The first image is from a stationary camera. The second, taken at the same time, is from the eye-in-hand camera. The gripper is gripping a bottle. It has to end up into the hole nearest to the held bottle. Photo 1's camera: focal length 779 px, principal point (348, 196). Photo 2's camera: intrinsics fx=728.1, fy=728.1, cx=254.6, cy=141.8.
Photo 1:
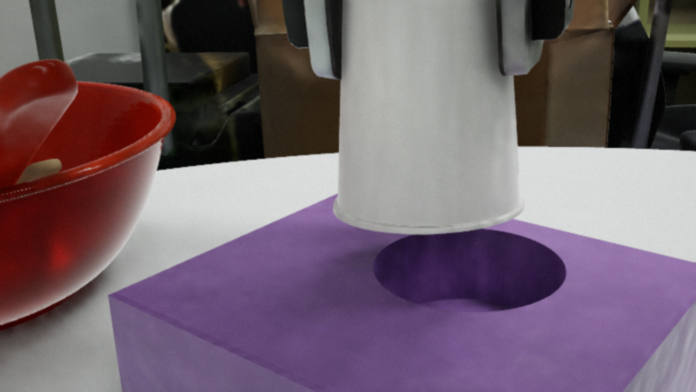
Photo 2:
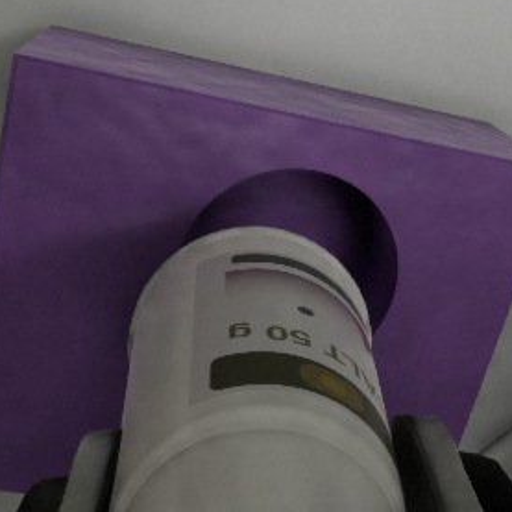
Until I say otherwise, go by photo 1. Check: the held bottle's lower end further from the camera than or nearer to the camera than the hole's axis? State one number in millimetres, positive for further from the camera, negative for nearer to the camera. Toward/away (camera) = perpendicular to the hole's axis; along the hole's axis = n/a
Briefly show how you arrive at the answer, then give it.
Photo 1: leading end at (428, 210), hole at (468, 265)
Photo 2: leading end at (250, 342), hole at (287, 278)
Let g be the gap along the axis, d the offset away from photo 1's camera, and s the offset to the right in photo 1
s ≈ -10.0 mm
In photo 1 it looks 12.8 mm out along the axis: 0.9 g + 0.43 d + 0.01 s = 12.8
In photo 2 it looks 9.6 mm out along the axis: 0.48 g - 0.88 d - 0.05 s = 9.6
Solving: g = 15.3 mm, d = -2.0 mm
Answer: -2.0
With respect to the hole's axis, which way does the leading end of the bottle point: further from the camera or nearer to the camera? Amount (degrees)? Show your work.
If it were straight, the bottle would be seen about 69° from end-on
It's seen about 75° from end-on
Its rear end leans 75 - 69 = 6° further from the camera, so its leading end points nearer to the camera
Answer: Nearer, 6 degrees
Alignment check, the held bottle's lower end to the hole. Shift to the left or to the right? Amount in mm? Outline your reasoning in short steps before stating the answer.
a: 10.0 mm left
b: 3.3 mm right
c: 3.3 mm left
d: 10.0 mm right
Leading end at (428, 210), hole at (468, 265)
Gap along the axis ≈ 15.2 mm
Pushed straight in, it lands at (427, 267)
Its miss has a component of 40.6 px to the left
Scale that way ≈ 4.05 px/mm
Offset = 40.6 / 4.05 = 10.0 mm
Answer: d
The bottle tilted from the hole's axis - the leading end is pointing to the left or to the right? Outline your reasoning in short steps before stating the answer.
Leading end at (428, 210)
30 mm back along its center line: (425, 85)
If it were straight, that would be at (429, 87)
The difference has a component of 5.1 px to the left
At about 4.35 px/mm, that's 5.1 / 4.35 = 1.2 mm
Its rear end leans asin(1.2 / 30) = 2° that way, so its leading end points to the right
Answer: Right
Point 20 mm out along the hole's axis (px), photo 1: (470, 189)
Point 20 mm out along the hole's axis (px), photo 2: (301, 330)
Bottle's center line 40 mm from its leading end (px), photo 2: (252, 482)
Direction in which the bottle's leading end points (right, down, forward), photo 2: [-0.02, -0.21, 0.98]
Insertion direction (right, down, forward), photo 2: [-0.09, -0.29, 0.95]
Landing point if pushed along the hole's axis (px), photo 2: (244, 302)
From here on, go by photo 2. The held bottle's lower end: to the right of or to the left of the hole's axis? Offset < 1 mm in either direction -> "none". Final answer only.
Left
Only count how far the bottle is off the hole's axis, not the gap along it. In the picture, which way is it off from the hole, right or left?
left
